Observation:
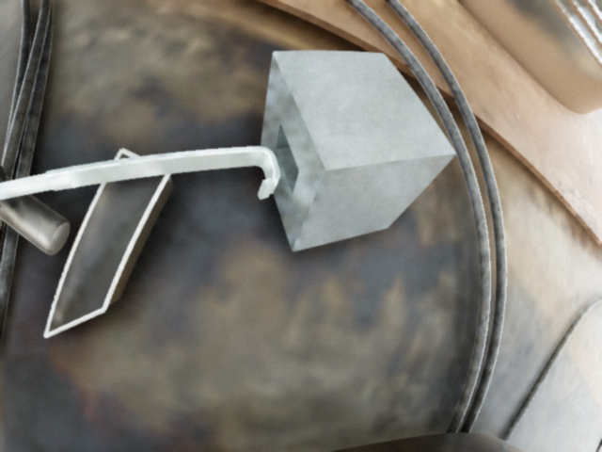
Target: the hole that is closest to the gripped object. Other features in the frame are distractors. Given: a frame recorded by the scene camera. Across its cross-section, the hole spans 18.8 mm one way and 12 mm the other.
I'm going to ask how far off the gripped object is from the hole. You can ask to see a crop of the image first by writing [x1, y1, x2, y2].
[70, 10, 300, 240]
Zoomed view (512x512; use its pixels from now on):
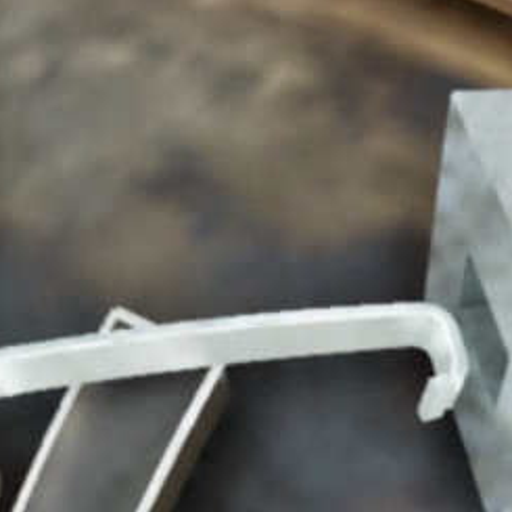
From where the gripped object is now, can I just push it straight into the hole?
Not yet. Swing the gripped object's rear end 5° down in the image and 7° away from the camera, pivoting on its leading end. Shift the gripped object 3.4 mm up in the image and 5.6 mm toward the camera. Then push it straight in.
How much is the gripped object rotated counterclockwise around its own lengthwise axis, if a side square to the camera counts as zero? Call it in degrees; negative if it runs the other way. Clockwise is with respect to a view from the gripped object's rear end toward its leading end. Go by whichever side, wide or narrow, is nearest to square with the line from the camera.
35
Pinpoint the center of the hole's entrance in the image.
(481, 329)
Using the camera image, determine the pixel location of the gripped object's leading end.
(456, 358)
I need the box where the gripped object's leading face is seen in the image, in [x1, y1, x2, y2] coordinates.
[439, 306, 476, 409]
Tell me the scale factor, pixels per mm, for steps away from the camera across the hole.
2.1
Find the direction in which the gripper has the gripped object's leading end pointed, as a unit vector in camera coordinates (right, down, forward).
[0.90, -0.14, 0.41]
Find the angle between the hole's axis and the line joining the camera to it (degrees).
74°
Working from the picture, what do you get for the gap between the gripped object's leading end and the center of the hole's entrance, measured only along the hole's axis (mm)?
2.7 mm
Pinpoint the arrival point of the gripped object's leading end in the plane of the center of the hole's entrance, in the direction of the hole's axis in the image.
(474, 355)
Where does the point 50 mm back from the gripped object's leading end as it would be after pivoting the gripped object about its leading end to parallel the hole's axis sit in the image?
(110, 428)
